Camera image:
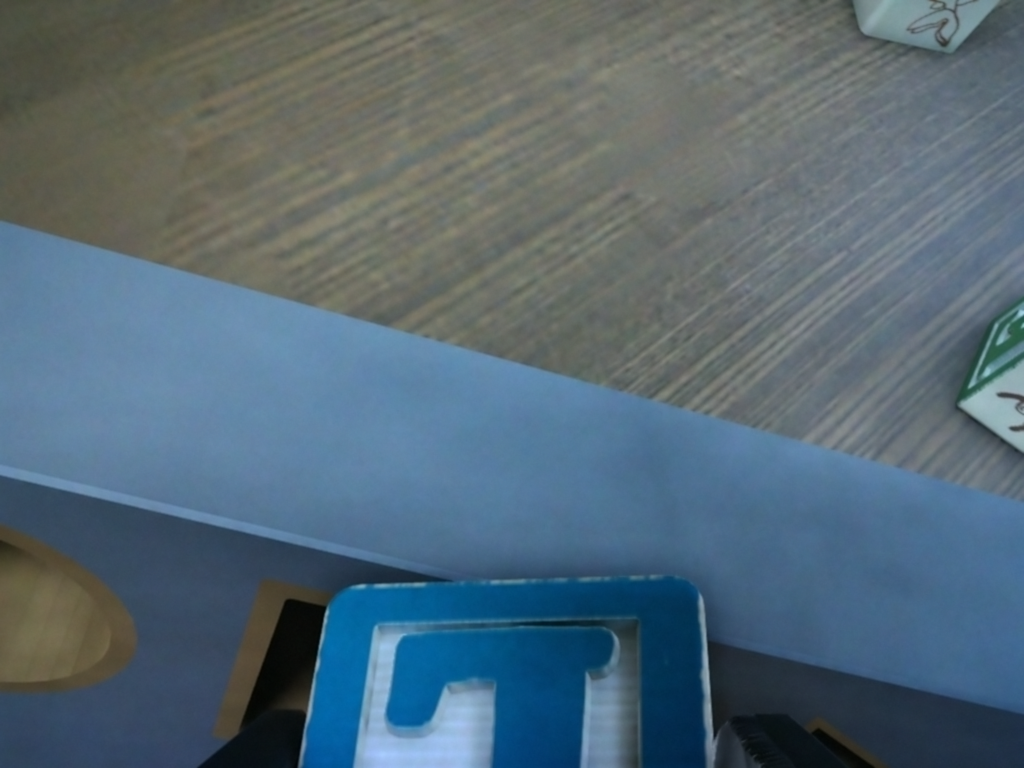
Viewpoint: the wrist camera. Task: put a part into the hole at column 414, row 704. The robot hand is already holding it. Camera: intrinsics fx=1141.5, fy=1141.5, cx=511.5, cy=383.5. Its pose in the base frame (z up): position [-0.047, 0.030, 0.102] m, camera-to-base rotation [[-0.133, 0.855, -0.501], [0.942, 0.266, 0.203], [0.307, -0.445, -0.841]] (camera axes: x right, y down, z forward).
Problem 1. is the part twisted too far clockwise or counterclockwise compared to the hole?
counterclockwise
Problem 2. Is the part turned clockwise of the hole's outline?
No.
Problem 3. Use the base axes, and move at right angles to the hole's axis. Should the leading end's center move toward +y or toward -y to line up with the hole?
-y
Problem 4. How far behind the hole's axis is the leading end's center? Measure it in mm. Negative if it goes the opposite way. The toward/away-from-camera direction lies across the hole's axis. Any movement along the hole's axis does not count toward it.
-16.2
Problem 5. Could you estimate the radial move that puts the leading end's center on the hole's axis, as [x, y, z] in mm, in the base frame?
[3.7, -6.7, -18.2]
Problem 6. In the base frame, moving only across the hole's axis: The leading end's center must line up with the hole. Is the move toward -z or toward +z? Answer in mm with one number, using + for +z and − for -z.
-18.2
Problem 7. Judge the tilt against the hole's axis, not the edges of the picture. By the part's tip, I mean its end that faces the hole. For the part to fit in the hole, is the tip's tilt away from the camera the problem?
No
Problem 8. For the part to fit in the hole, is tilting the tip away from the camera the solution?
Yes
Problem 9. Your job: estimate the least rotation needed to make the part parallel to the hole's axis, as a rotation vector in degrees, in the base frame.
[0, -1, -1]
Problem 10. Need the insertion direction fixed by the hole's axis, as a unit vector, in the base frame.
[-0.98, 0.00, -0.20]
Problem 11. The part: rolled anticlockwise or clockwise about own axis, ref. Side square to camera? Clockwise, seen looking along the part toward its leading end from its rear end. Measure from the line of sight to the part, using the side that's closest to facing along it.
anticlockwise
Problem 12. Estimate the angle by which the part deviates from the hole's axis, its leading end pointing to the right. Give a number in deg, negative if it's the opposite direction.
-1
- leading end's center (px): (537, 660)
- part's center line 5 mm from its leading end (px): (534, 713)
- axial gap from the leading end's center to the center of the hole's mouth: 2.2 mm
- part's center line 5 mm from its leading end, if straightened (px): (533, 712)
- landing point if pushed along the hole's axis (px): (538, 638)
